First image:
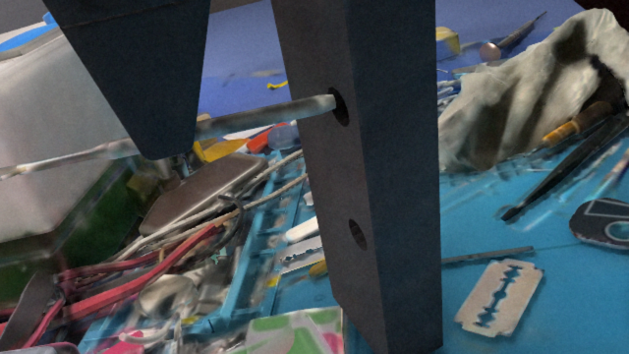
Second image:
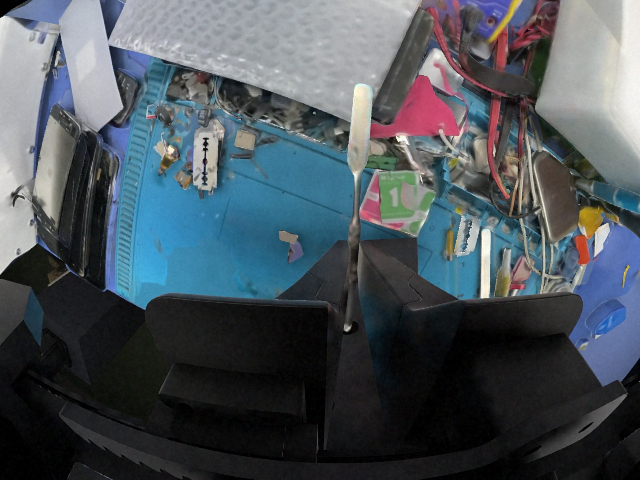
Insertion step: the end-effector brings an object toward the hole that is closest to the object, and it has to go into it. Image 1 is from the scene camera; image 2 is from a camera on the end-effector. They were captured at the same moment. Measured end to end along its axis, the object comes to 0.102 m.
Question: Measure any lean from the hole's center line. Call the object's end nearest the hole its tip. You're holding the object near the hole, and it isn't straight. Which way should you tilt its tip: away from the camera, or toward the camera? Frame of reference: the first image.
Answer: away
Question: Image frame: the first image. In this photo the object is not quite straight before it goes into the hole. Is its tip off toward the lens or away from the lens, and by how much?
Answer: Toward the lens, 8.5°
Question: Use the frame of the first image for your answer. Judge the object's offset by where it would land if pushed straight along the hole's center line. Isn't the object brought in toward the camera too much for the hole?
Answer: Yes
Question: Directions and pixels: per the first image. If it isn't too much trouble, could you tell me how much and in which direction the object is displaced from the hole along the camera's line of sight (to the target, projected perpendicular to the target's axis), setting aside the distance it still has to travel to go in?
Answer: 2 mm toward the camera
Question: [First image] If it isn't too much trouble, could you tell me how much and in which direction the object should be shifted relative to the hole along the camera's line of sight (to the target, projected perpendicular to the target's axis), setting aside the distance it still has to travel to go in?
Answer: 2 mm away from the camera
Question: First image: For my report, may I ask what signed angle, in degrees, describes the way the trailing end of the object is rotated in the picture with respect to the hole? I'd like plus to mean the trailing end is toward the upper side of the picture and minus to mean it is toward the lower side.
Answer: +9.0°
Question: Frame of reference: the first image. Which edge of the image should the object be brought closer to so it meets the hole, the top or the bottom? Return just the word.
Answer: bottom
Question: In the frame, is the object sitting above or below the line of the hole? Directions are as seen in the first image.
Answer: Above
